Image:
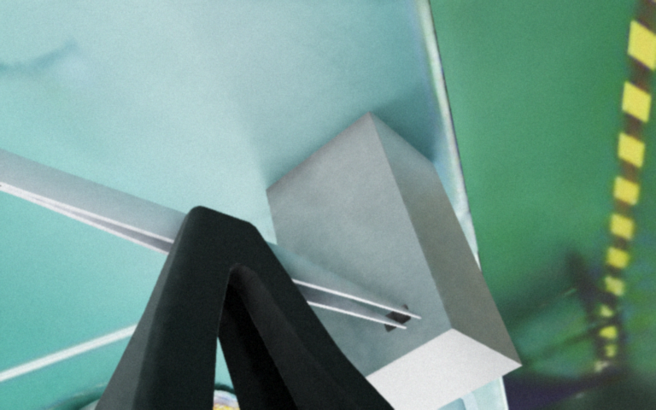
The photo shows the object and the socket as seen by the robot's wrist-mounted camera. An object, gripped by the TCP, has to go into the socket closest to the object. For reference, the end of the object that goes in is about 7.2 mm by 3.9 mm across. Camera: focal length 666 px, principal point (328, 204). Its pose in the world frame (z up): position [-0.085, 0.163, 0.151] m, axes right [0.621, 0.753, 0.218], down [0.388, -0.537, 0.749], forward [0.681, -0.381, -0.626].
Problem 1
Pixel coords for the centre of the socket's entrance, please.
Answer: (396, 318)
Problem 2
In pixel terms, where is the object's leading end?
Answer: (413, 322)
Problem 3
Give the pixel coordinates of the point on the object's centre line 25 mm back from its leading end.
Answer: (338, 294)
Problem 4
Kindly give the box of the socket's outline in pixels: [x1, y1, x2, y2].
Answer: [382, 302, 411, 333]
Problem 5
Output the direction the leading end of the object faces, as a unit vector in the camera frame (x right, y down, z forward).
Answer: [0.74, 0.35, 0.57]
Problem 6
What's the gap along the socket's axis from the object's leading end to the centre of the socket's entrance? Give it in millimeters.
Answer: 2.9 mm
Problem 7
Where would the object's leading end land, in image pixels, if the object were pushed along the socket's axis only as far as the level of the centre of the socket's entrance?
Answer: (419, 325)
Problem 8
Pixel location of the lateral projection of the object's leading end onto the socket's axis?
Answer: (390, 314)
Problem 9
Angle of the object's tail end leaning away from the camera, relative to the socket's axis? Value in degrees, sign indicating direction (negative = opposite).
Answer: 8.8
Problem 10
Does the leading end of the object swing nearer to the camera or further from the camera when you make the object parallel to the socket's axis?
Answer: further
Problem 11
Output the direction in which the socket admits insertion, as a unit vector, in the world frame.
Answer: [1.00, 0.00, 0.00]
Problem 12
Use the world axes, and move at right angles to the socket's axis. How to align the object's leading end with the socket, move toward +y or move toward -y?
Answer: -y
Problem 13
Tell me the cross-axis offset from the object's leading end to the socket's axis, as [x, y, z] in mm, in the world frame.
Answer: [0.0, -5.3, -5.1]
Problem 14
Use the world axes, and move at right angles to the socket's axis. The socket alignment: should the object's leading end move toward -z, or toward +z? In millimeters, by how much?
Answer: -z, 5.1 mm
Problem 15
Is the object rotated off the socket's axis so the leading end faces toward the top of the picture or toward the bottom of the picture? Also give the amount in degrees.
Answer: up, 4.3 deg
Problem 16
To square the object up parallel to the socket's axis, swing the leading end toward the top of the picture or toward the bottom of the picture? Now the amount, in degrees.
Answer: down, 4.3 deg
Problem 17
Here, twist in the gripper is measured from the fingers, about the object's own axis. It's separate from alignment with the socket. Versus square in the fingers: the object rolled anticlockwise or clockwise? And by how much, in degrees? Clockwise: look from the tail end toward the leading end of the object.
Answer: clockwise, 1.0 deg
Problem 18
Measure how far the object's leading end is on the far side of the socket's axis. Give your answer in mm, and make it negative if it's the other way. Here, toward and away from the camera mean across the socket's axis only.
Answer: -7.4
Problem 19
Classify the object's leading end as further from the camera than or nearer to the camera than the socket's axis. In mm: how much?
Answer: nearer, 7.4 mm
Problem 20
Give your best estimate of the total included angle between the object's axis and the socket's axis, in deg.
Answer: 9.8 deg
